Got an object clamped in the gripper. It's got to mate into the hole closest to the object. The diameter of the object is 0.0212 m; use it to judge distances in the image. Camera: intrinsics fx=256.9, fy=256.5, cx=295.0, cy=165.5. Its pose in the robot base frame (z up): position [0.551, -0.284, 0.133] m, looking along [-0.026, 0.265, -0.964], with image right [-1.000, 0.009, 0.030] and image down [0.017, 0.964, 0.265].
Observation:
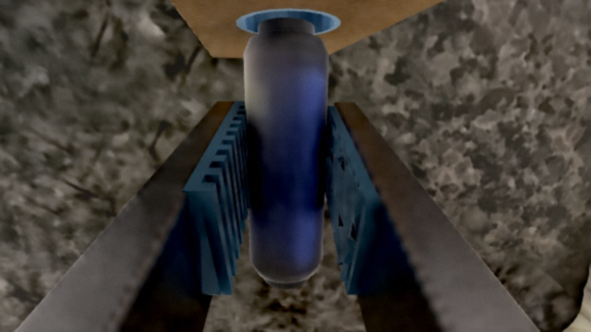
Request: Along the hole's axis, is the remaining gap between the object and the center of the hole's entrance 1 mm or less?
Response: yes
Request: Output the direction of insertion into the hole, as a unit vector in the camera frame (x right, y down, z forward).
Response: [-0.01, -0.96, -0.27]
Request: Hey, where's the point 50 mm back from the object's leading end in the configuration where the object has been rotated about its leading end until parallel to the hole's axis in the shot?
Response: (289,212)
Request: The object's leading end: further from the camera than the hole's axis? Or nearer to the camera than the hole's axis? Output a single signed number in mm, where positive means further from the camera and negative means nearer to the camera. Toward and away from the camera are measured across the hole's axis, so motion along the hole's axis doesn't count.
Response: 0.1
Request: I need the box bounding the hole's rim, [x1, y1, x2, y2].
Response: [241, 10, 334, 35]
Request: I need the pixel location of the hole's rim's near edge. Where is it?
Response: (288,10)
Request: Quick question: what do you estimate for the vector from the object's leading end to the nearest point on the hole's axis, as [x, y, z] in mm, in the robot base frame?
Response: [-0.6, 0.0, 0.1]
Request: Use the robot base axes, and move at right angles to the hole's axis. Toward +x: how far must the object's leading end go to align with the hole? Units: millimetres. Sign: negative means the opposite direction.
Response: -0.6
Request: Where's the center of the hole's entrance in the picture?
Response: (288,25)
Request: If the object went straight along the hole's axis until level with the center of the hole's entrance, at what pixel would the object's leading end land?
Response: (286,25)
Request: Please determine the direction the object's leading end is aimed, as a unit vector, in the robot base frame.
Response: [-0.02, -1.00, -0.07]
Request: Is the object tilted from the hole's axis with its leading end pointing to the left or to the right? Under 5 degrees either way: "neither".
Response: neither
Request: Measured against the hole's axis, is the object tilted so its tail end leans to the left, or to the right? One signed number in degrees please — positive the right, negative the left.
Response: -1
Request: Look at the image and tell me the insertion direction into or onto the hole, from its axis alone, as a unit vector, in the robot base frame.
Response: [0.00, -1.00, 0.00]
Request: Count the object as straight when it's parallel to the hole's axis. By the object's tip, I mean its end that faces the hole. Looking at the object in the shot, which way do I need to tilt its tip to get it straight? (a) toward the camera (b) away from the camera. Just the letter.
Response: a
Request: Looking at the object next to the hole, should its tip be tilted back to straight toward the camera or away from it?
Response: Its tip should be tilted back toward the camera.
